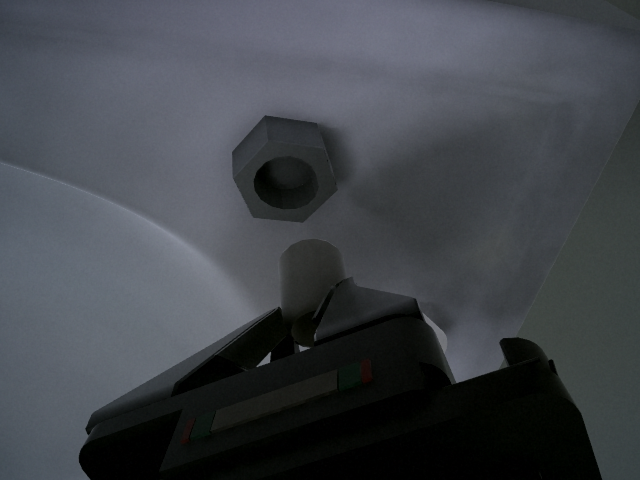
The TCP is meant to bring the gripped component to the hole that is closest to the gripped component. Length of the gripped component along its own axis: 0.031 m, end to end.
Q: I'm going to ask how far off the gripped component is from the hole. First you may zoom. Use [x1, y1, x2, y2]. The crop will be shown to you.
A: [210, 60, 430, 280]
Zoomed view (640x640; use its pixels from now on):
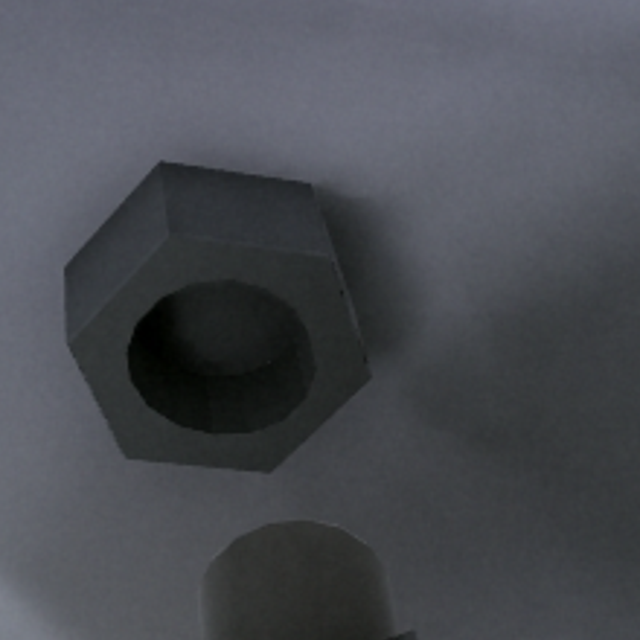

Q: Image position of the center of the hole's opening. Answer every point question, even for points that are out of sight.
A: [223, 362]

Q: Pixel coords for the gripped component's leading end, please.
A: [294, 585]

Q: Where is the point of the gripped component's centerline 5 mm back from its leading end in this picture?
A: [299, 613]

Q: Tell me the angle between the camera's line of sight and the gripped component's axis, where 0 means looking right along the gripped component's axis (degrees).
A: 43.9 degrees

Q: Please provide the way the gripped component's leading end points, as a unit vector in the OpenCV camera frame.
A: [-0.13, -0.65, 0.74]

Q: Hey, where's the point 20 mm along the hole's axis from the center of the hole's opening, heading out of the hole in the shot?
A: [237, 454]

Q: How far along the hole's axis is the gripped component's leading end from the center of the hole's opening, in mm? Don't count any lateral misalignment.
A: 30 mm

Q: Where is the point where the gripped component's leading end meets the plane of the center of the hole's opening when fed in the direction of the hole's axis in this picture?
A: [268, 438]

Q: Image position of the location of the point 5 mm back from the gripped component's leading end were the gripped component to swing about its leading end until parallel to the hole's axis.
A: [299, 613]

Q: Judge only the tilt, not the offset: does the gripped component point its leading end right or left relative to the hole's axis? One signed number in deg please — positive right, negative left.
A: 0.0

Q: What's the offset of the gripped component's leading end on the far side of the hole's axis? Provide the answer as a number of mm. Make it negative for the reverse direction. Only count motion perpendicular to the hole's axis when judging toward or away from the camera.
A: 14
